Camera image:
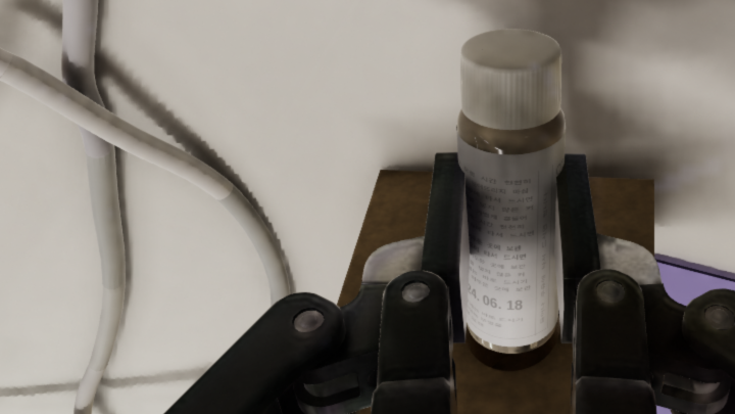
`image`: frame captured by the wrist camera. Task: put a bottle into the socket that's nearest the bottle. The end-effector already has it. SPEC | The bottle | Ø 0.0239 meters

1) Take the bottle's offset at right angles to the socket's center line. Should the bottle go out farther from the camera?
Yes
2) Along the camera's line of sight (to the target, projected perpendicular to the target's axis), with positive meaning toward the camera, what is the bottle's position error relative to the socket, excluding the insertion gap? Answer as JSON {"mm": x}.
{"mm": 1.9}
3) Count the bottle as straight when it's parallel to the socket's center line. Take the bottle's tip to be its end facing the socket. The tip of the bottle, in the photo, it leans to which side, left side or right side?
left
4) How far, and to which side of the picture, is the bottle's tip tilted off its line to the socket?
7° to the left
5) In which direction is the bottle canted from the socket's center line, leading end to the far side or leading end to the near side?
Near side
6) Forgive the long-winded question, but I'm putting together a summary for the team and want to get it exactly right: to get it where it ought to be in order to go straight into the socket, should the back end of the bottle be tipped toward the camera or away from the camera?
Toward
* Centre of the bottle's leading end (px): (511,322)
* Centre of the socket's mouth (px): (511,325)
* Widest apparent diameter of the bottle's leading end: 90 px
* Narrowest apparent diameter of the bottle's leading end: 65 px
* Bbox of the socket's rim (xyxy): [464, 284, 559, 370]
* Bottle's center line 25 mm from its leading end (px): (511,246)
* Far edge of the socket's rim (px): (504,285)
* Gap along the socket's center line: 5.0 mm
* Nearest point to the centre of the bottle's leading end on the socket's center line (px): (509,316)
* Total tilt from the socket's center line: 16°
